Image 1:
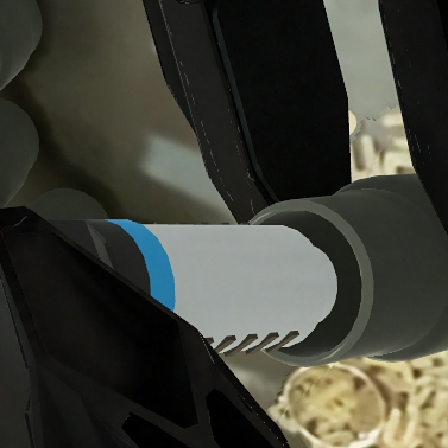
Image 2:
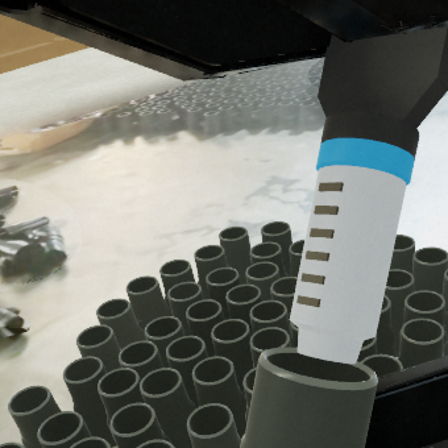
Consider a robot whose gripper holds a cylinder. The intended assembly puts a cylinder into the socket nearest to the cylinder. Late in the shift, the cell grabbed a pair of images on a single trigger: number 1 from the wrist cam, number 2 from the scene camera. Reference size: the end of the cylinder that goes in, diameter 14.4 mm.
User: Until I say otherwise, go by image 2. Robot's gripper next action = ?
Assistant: Swing the cylinder's back end 8.2 degrees closer to the camera, pivoting on its leading end. Shift the cylinder 2 mm farther from the camera. Then guide it straight in.
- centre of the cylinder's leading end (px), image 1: (304, 284)
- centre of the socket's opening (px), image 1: (294, 284)
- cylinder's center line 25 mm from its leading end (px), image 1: (159, 290)
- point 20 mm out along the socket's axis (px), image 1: (200, 300)
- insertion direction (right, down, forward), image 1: [0.62, -0.03, 0.78]
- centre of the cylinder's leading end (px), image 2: (326, 357)
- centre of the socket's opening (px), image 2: (318, 363)
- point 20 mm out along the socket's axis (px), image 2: (340, 248)
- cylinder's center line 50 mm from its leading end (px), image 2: (386, 54)
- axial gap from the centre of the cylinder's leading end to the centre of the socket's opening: 2 mm
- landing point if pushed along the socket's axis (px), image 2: (324, 368)
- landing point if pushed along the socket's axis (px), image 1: (313, 283)

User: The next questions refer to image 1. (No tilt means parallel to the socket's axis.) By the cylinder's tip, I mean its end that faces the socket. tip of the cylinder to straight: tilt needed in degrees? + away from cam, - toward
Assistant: +6.8°

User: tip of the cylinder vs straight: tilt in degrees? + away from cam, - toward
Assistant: -6.8°

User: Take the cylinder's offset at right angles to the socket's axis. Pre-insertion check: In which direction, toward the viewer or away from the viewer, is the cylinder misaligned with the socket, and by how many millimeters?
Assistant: Toward the viewer, 3 mm

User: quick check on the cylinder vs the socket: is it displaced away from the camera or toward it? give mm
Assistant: toward the camera, 3 mm
